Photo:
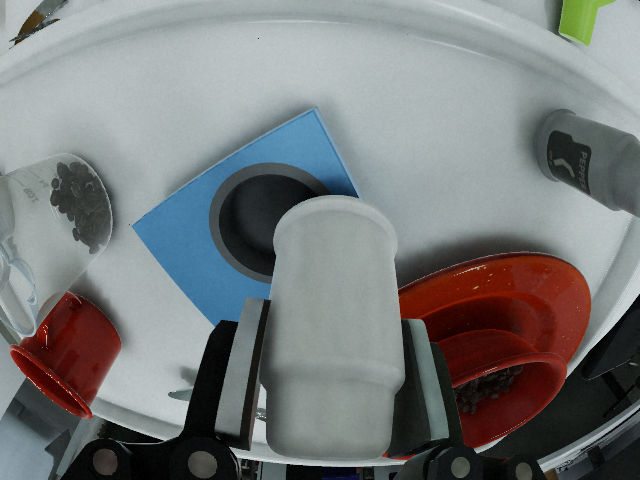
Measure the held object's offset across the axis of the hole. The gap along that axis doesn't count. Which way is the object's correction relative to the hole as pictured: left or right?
Left

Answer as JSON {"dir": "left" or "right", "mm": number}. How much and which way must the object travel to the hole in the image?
{"dir": "left", "mm": 24.2}

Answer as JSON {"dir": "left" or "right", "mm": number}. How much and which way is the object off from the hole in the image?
{"dir": "right", "mm": 24.2}

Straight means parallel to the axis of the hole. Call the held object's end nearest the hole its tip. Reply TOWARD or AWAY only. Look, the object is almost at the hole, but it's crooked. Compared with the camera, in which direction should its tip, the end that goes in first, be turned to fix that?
AWAY

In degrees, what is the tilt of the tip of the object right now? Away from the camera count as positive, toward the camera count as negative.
-15°

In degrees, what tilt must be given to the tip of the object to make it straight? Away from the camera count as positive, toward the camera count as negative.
+15°
